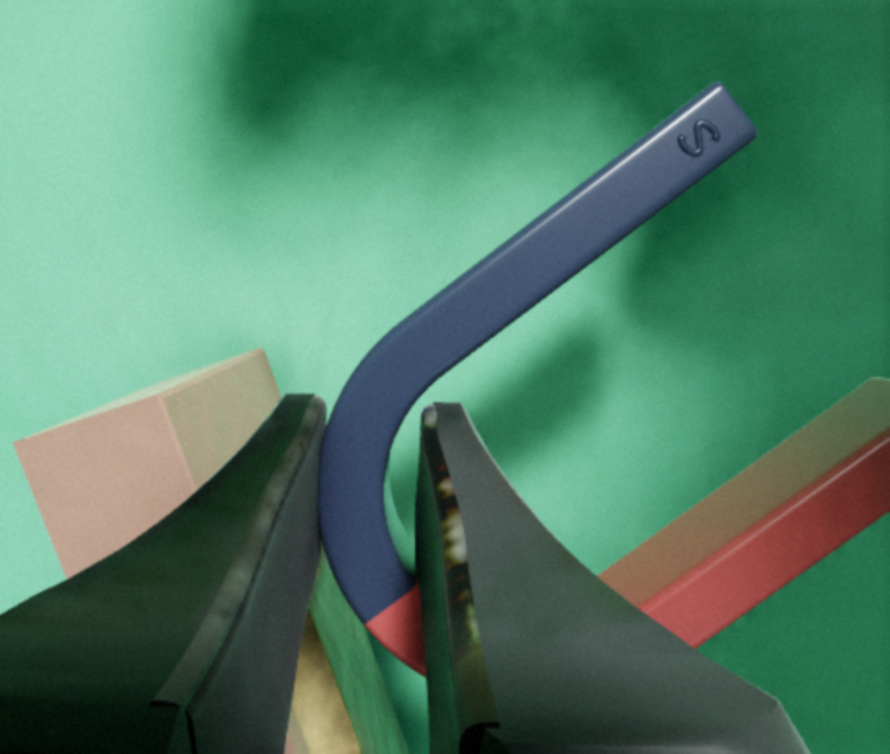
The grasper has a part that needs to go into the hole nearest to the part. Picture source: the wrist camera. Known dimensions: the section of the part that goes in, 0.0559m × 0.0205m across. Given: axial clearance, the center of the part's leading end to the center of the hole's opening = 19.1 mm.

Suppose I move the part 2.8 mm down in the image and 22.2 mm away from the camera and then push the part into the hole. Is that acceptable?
No. Tilt the part's back end 20 deg down in the image, pivoting on its leading end. Turn it 2 deg counterclockwise, as seen from its back end. Then make that move, and guide it straight in.

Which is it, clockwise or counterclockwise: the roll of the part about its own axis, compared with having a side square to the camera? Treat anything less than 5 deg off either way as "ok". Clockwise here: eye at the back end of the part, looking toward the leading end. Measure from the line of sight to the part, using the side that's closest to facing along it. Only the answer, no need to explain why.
Counterclockwise
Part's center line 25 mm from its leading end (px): (503, 497)
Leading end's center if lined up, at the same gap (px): (400, 608)
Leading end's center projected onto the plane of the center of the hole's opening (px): (244, 633)
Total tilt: 20 deg
